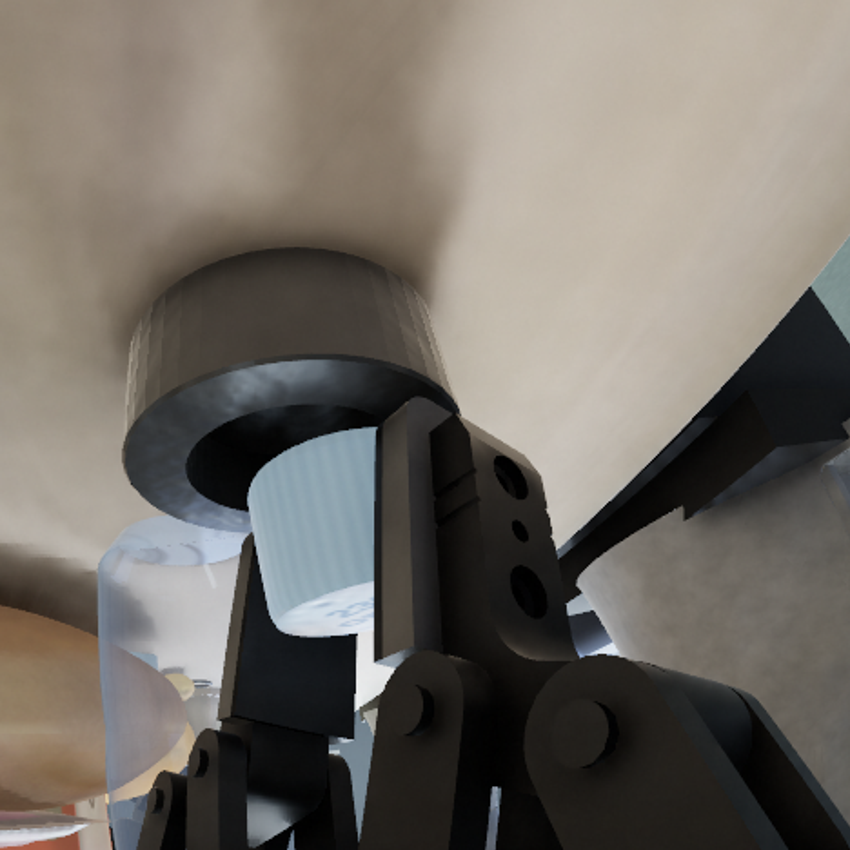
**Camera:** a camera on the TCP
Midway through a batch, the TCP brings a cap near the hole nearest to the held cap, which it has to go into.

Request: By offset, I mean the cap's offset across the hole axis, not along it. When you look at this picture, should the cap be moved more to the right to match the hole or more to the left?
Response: left
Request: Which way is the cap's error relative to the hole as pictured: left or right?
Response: Right
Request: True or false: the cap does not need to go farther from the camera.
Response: True
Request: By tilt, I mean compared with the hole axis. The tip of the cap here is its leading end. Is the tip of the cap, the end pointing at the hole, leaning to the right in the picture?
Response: No
